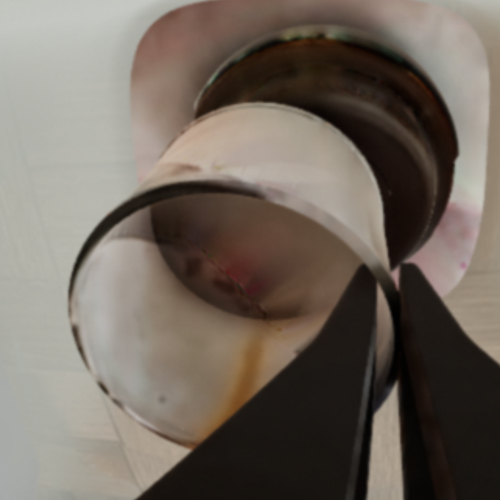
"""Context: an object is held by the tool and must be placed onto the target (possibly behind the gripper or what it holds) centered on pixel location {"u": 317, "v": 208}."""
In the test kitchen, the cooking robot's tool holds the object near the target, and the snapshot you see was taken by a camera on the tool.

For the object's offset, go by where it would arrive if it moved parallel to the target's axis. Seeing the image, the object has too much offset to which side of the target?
The left
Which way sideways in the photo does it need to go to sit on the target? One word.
right
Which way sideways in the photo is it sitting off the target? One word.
left
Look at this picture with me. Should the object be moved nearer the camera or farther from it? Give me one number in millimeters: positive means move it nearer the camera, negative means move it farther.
+2.7 mm
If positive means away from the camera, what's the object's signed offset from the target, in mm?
+2.7 mm
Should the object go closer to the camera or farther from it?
Closer
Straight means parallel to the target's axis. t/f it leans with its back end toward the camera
true
